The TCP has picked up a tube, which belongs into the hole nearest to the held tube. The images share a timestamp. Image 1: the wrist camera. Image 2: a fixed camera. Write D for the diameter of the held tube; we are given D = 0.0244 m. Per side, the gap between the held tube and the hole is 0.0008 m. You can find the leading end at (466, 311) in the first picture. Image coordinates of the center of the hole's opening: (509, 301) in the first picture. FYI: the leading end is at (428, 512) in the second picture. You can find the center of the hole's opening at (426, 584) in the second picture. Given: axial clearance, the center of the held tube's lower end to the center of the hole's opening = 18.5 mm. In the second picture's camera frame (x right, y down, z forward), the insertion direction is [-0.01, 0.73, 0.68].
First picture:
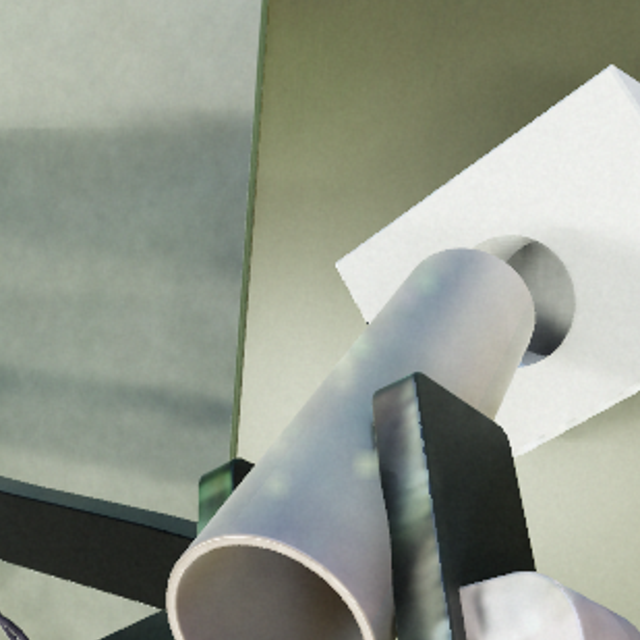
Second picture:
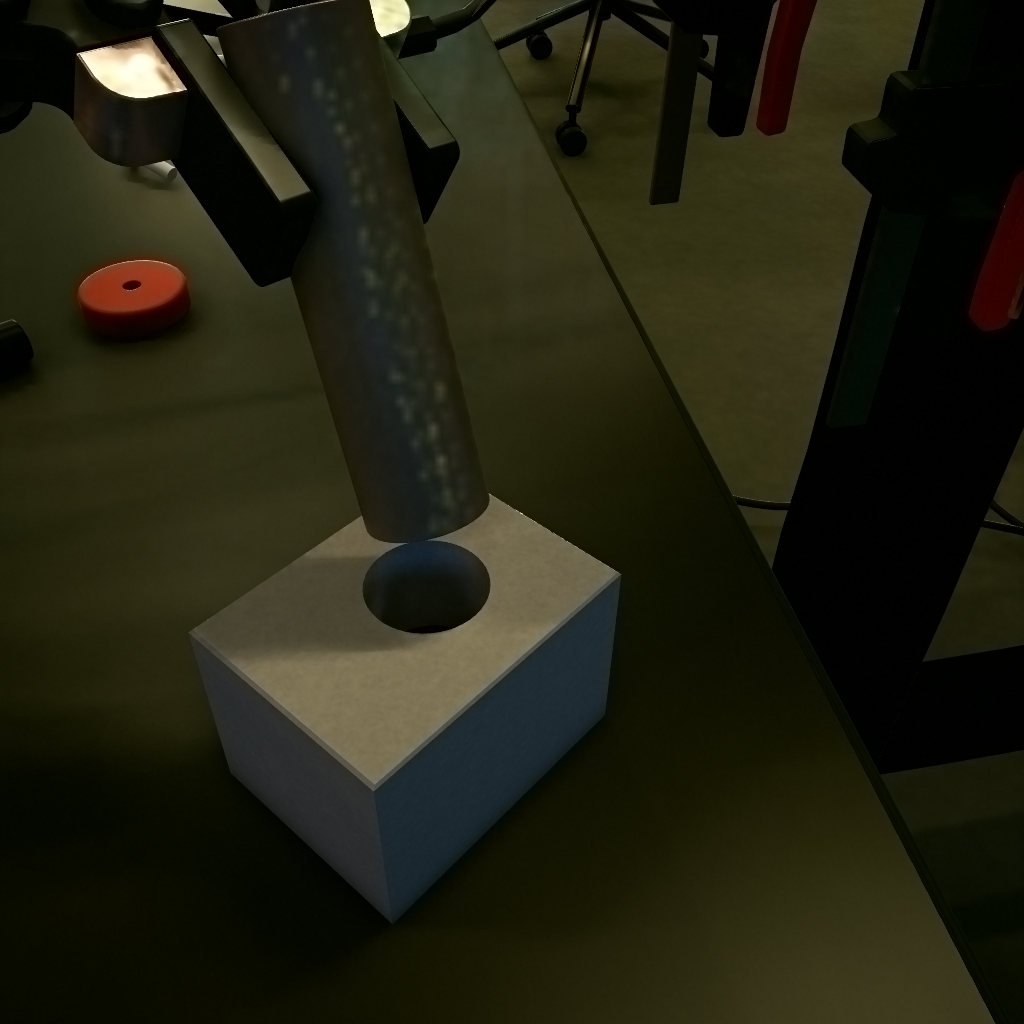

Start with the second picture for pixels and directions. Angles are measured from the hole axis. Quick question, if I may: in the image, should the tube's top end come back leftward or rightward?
It should come back 10.7° rightward.
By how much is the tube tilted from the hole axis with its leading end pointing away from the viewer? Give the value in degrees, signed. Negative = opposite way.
-18.6
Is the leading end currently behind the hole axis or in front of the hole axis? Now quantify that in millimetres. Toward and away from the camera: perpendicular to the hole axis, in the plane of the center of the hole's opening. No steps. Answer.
behind, 1.5 mm
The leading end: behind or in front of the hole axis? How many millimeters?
behind, 1.5 mm
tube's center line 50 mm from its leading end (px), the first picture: (381, 449)
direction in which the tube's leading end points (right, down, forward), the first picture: [0.38, -0.35, 0.86]
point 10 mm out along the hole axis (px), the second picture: (424, 549)
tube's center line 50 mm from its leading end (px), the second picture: (358, 256)
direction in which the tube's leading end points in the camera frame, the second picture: [0.21, 0.88, 0.42]
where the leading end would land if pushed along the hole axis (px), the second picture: (432, 579)
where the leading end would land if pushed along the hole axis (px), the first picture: (502, 307)
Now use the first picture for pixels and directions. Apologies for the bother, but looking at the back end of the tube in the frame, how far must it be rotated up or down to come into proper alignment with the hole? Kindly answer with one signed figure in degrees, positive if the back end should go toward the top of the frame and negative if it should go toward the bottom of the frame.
+20.7°
